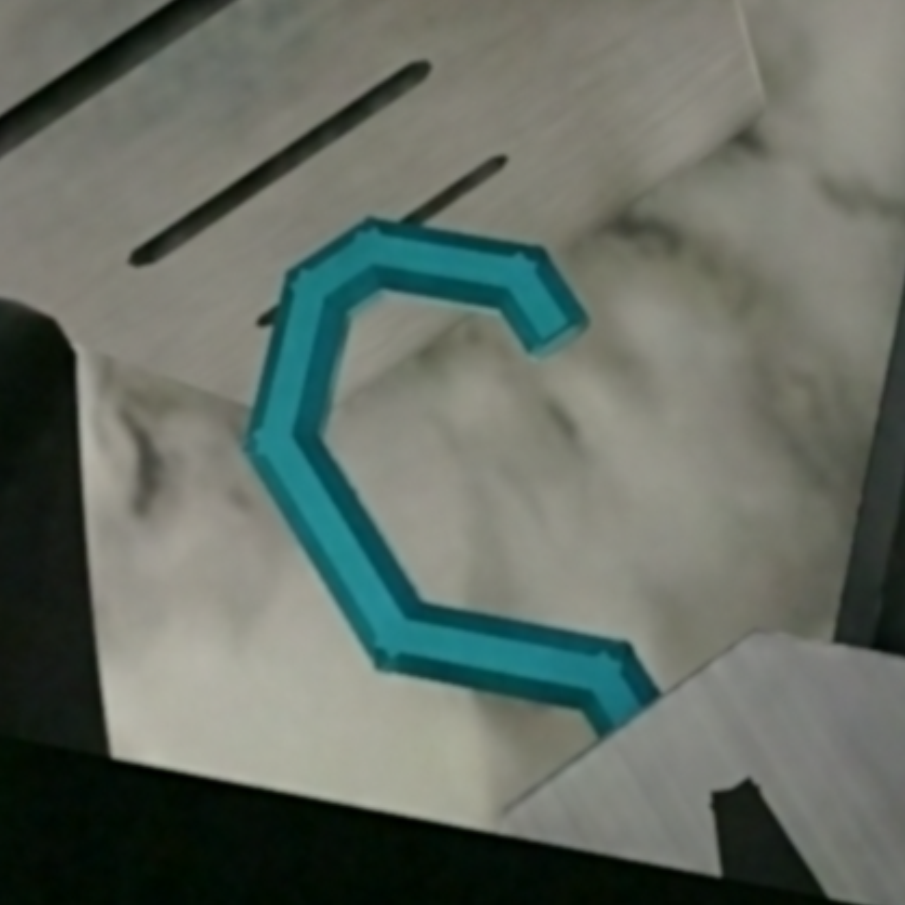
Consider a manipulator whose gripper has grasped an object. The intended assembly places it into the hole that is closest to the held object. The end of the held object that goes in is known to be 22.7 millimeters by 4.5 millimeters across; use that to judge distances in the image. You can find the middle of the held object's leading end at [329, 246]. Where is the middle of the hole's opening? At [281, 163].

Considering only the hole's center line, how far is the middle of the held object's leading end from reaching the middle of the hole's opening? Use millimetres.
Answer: 7 mm
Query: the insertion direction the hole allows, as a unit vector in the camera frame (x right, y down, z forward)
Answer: [-0.56, -0.79, 0.26]
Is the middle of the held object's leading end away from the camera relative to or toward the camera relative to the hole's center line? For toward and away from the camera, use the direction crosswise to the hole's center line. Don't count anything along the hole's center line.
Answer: toward
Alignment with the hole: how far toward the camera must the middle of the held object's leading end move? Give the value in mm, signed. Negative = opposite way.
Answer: -2
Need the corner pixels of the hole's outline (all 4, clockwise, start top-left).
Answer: [118, 259], [422, 53], [437, 72], [143, 271]
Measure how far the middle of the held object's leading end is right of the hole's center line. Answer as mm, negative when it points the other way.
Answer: 0
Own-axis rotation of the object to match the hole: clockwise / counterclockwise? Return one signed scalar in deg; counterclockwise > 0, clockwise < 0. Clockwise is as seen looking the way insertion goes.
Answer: 2
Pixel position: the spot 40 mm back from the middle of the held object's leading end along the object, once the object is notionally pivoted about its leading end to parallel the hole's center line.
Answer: [677, 787]
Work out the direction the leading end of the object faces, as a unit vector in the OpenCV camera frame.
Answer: [-0.56, -0.77, 0.30]
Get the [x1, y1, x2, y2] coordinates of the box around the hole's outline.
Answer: [118, 53, 437, 271]
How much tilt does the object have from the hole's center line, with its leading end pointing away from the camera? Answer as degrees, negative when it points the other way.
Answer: 3
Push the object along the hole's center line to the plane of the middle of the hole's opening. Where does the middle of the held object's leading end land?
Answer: [274, 160]
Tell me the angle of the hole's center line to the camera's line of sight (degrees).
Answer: 73°
